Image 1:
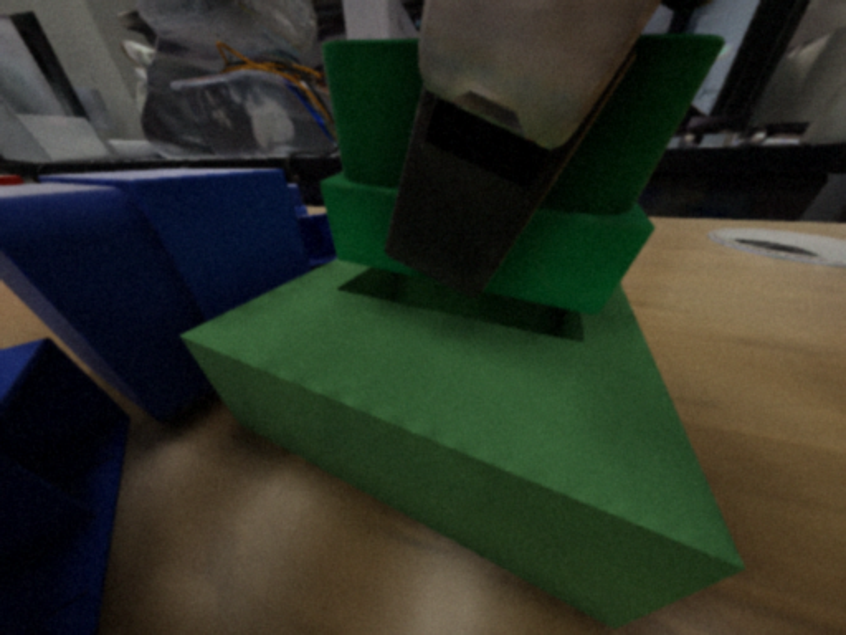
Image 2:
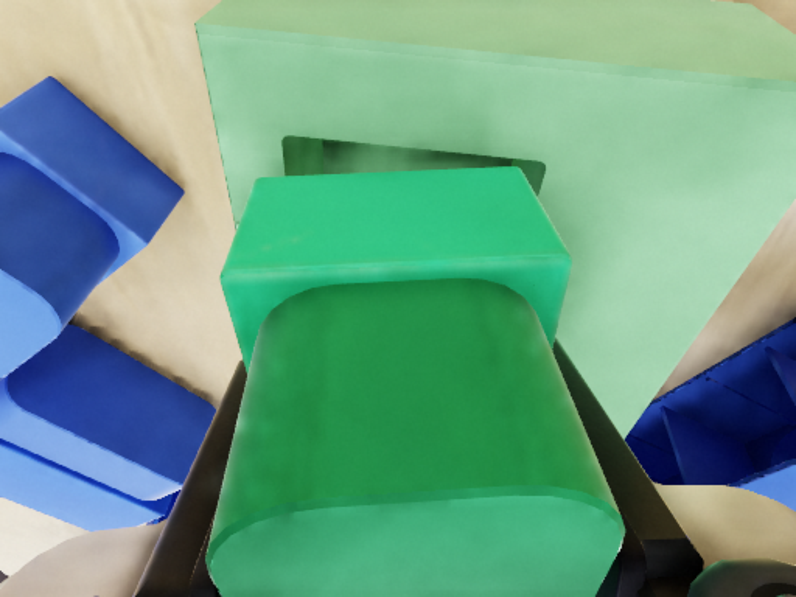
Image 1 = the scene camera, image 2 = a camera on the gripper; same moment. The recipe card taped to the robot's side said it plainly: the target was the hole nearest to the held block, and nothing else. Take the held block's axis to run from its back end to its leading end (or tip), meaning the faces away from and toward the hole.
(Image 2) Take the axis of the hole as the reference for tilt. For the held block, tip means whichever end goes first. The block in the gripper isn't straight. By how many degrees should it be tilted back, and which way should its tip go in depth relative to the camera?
6°, tip toward the camera
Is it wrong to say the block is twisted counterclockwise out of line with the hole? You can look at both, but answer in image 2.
No
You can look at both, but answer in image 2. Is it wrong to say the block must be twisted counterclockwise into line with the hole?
Yes
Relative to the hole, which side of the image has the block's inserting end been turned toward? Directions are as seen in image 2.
Left
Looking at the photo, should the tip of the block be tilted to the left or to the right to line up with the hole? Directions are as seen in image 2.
To the right.
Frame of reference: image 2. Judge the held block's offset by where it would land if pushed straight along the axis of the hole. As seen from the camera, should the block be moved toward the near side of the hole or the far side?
far
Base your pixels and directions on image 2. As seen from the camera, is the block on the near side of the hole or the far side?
near
